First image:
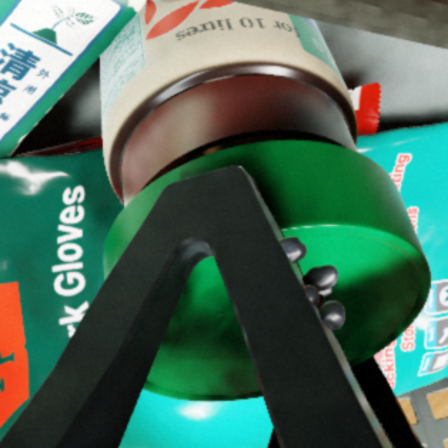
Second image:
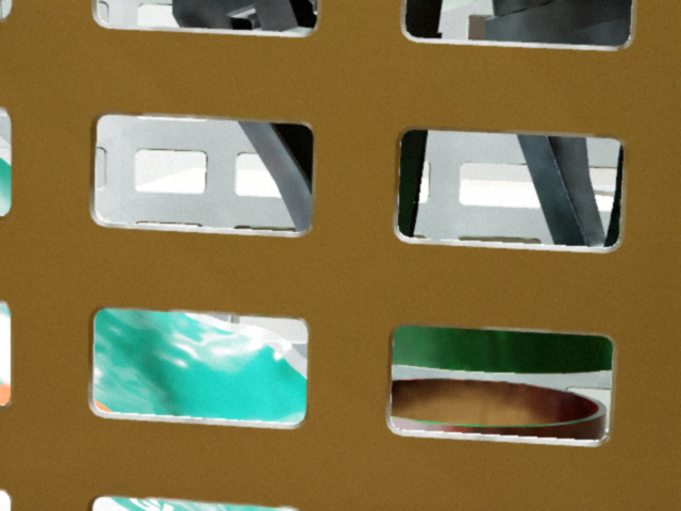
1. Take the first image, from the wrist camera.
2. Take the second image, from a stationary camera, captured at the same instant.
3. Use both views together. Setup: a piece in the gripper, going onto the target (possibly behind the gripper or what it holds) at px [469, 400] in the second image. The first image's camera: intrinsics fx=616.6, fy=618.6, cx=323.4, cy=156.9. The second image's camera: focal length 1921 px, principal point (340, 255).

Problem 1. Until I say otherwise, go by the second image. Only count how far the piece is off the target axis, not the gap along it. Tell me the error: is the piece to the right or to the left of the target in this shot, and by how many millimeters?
To the right, 3 millimeters

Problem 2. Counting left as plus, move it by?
3 mm

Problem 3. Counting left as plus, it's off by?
-3 mm

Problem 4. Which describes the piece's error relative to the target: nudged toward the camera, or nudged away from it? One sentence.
It's nudged away from the camera.

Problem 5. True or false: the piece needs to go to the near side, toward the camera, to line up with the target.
True
